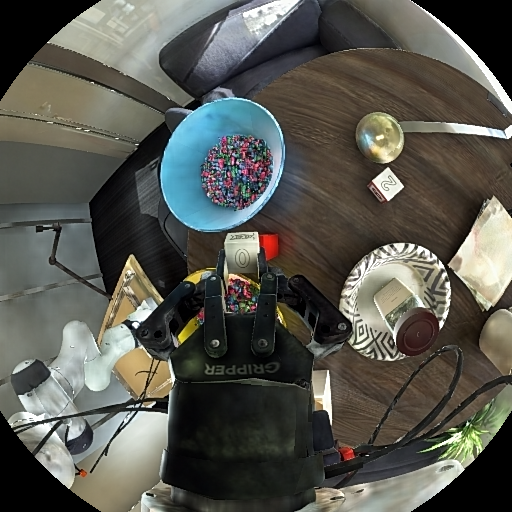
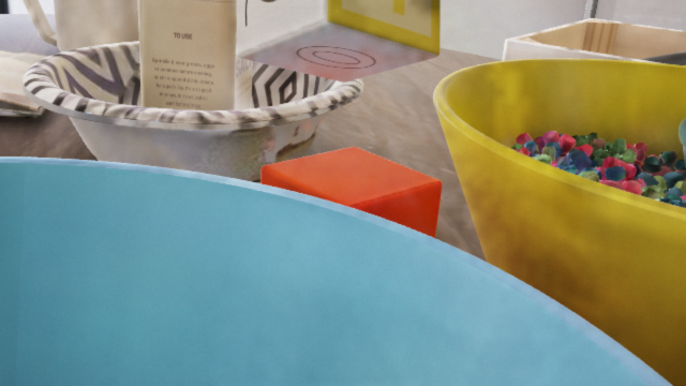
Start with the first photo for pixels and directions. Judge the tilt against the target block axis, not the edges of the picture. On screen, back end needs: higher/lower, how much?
Higher, 20°
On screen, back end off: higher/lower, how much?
Lower, 20°
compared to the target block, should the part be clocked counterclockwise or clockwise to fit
counterclockwise
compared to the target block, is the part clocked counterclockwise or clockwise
clockwise
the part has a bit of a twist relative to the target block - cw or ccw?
cw
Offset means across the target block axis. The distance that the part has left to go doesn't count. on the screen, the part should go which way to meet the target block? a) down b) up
a
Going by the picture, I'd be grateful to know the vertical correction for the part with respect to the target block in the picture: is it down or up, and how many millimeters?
Down, 5 mm
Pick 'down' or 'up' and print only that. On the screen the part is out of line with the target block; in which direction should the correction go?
down
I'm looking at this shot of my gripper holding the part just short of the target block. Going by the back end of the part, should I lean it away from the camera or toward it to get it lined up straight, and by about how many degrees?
Away from the camera, 19°
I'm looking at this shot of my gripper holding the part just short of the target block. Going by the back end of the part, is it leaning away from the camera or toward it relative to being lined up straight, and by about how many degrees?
Toward the camera, 19°
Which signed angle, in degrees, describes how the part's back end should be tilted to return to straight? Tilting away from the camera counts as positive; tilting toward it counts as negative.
+19°
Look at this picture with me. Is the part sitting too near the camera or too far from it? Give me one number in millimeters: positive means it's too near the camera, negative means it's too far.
+3 mm
